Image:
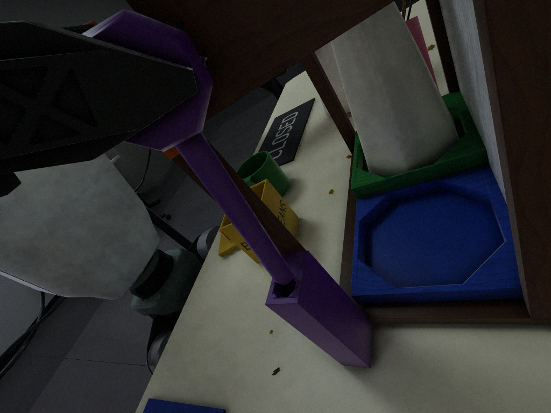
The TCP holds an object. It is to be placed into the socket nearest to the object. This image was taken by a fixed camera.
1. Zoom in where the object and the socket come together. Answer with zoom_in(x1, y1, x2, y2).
zoom_in(210, 230, 310, 330)
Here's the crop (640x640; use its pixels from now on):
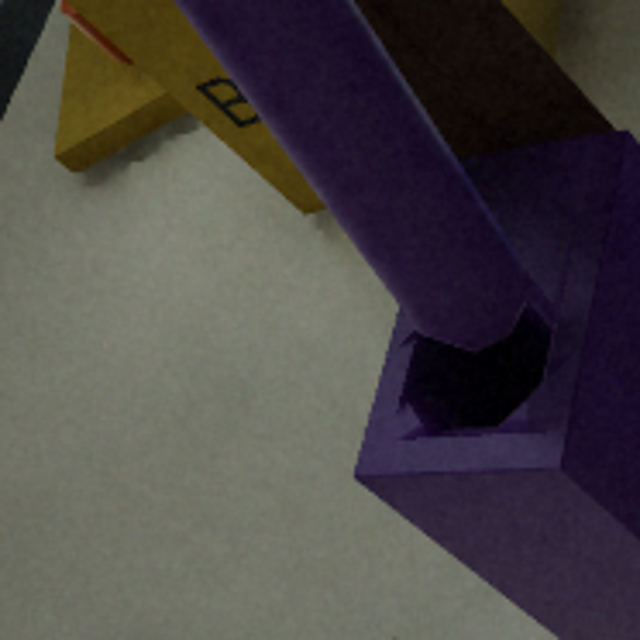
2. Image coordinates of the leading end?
(483,312)
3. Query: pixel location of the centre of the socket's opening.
(479,353)
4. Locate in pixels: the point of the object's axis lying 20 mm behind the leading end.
(373,155)
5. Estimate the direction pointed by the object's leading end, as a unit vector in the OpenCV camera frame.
[0.41, 0.71, 0.57]
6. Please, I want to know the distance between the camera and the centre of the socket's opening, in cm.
14.3 cm
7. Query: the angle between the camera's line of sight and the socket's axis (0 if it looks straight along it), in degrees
46
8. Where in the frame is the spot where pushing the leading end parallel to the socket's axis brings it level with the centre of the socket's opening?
(515,343)
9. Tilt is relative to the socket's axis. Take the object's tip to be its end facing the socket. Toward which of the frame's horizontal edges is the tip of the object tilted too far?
Toward the bottom edge
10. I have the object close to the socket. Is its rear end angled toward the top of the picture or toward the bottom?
Top
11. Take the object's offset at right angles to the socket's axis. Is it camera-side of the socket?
Yes.
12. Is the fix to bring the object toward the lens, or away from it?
Away from the lens, 2.3 mm.
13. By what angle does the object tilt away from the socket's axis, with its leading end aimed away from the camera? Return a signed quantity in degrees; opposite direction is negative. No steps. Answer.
6
